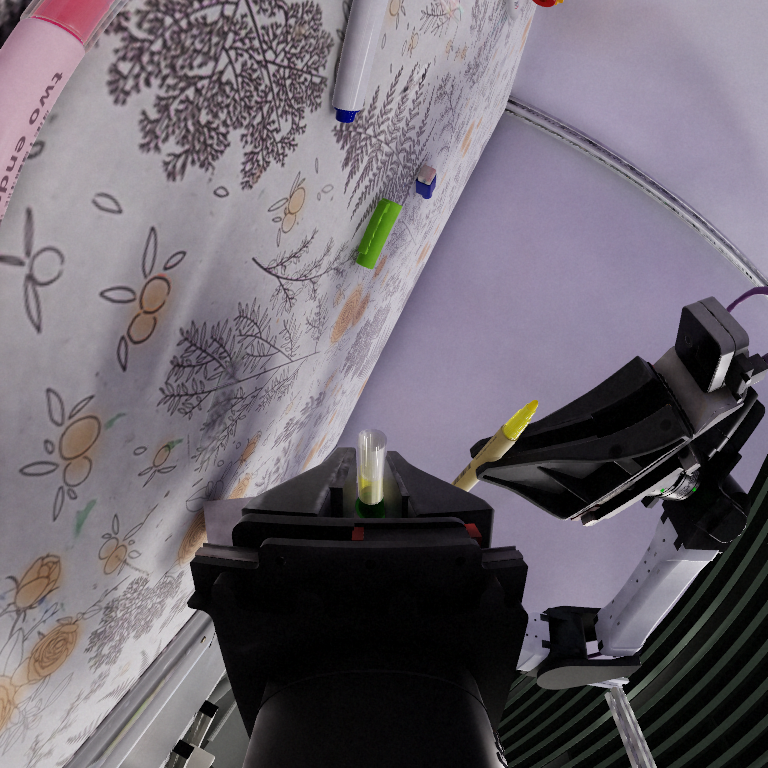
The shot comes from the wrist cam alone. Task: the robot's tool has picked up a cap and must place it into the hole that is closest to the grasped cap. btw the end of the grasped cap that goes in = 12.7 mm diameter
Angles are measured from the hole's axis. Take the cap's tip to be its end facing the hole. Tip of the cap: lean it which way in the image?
Left
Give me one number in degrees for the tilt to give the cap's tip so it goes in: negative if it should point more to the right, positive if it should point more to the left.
+15°
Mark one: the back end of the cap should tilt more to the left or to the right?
right
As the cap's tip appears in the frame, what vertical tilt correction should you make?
Tip tilted up
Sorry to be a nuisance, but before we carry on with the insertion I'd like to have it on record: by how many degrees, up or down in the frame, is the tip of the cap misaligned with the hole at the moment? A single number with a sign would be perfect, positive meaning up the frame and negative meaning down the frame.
-10°
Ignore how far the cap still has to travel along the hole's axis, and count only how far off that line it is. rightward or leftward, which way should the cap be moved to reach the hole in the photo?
rightward
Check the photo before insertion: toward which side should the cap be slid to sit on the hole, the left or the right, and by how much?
The right, 3.3 mm
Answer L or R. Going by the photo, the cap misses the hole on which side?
L
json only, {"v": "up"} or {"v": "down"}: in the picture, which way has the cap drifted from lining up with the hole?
{"v": "up"}
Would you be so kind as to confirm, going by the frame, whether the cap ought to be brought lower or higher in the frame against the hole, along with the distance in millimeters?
Lower, 2.7 mm
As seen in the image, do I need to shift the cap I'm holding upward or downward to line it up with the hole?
downward
